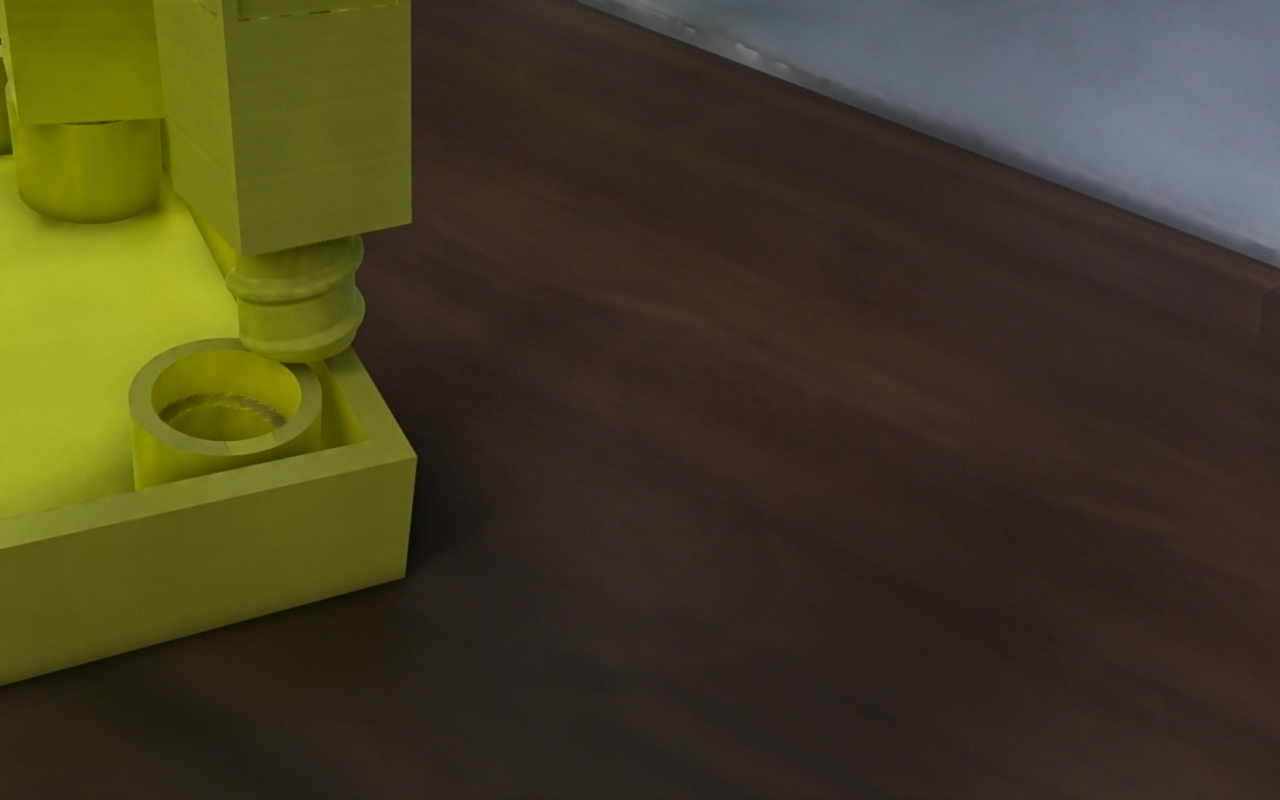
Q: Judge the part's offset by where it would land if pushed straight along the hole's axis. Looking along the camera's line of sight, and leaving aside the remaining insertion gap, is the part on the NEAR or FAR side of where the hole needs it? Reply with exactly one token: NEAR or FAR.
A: FAR
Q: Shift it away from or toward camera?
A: Toward
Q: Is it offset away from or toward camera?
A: Away
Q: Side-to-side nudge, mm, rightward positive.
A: -12 mm
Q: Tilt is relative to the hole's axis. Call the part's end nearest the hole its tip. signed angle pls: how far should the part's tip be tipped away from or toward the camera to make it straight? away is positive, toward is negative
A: +8°
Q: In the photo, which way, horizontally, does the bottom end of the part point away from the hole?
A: Right
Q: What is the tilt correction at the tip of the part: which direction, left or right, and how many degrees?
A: Left, 4°
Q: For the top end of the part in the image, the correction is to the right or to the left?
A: right
